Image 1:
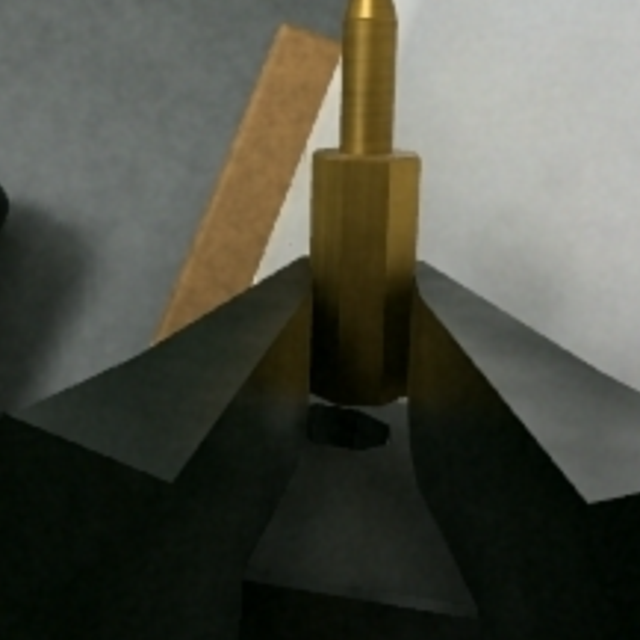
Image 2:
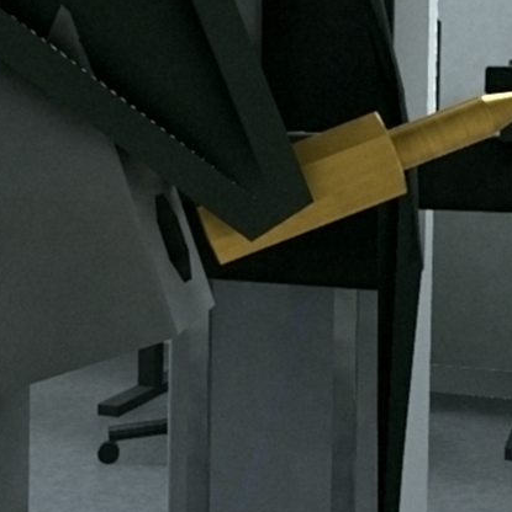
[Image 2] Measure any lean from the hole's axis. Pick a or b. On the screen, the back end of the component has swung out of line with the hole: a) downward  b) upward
b
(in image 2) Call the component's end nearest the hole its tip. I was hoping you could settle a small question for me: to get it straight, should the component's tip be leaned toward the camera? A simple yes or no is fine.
No
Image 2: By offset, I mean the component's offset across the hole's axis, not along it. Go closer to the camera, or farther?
Farther.
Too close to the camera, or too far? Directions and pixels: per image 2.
Too close.
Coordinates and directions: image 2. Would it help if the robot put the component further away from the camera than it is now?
Yes
